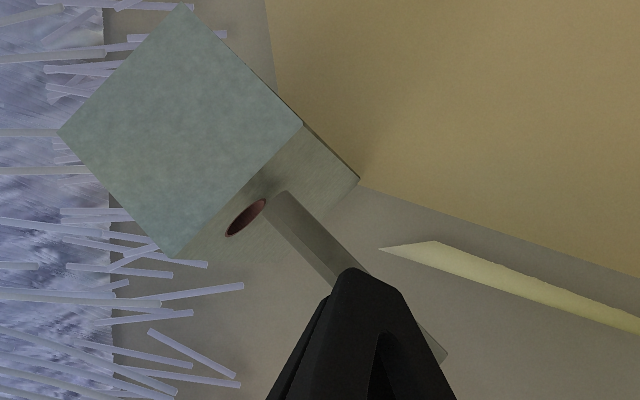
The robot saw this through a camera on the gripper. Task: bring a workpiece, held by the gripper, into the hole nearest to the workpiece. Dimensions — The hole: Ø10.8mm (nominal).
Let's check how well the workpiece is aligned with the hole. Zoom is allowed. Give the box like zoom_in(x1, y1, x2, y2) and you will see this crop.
zoom_in(190, 100, 370, 280)
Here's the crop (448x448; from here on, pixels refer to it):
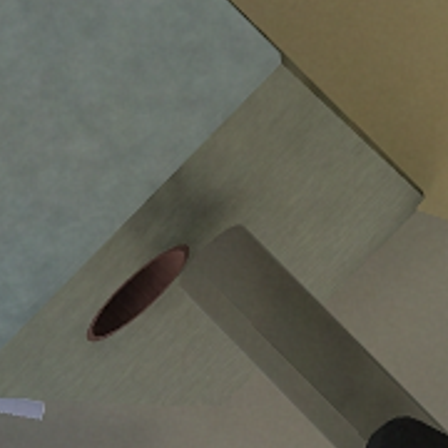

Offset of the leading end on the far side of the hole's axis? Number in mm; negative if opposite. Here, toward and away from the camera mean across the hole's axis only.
-0.4

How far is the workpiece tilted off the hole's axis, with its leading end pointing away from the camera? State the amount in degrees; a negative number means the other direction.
-1.5

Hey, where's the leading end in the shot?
(209, 254)

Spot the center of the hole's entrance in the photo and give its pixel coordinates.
(138, 293)

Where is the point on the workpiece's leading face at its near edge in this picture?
(203, 246)

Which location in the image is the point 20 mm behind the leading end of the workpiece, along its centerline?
(366, 414)

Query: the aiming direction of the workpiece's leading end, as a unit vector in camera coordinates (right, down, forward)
[-0.70, -0.70, 0.18]

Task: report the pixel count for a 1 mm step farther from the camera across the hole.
2.9

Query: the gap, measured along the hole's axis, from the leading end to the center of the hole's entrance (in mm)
2.0 mm

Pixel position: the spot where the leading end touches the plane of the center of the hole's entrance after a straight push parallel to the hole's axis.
(194, 239)

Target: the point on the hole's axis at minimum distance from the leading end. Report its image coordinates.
(153, 309)

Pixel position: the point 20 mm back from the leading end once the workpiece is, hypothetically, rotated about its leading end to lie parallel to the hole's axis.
(364, 415)
